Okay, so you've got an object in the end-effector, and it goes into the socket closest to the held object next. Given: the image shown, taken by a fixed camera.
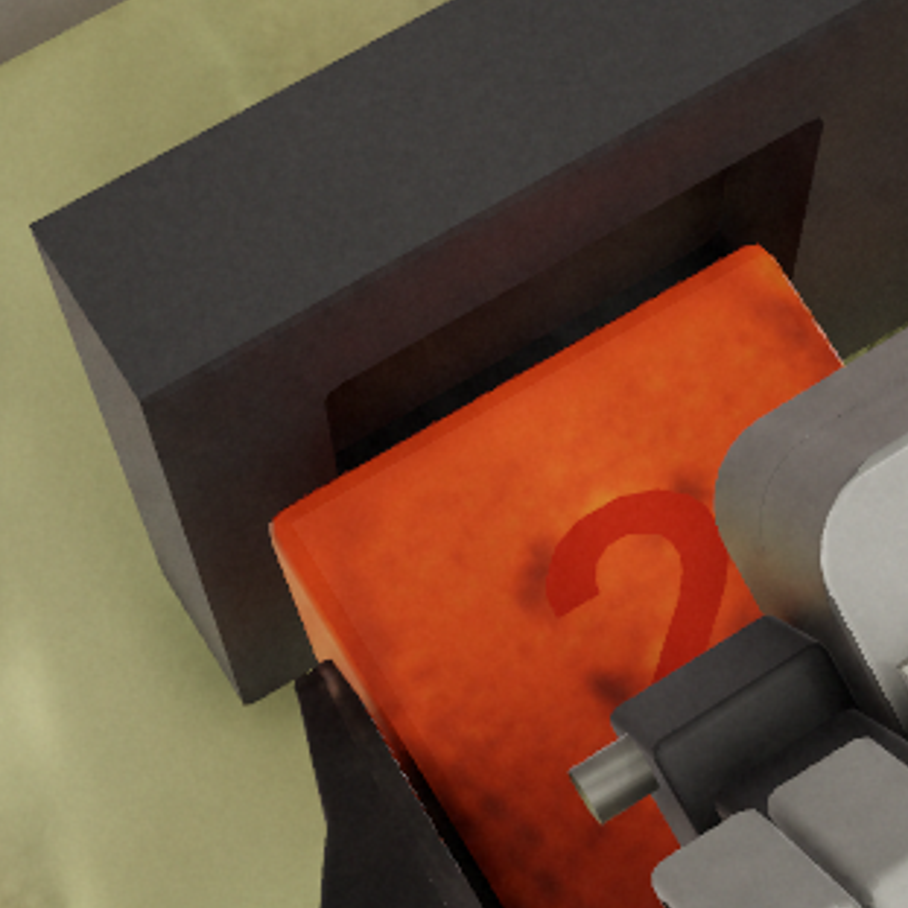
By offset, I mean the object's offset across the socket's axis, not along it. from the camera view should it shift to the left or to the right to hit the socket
to the right
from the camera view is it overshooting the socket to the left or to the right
to the left
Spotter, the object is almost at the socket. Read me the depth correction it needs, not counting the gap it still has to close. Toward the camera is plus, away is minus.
-7.6 mm
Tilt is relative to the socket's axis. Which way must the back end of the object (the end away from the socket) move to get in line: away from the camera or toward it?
Toward it
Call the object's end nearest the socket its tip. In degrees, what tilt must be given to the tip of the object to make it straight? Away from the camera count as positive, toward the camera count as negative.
+2.1°
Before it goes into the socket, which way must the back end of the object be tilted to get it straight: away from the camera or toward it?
The back end must be tilted 2.1° toward the camera.
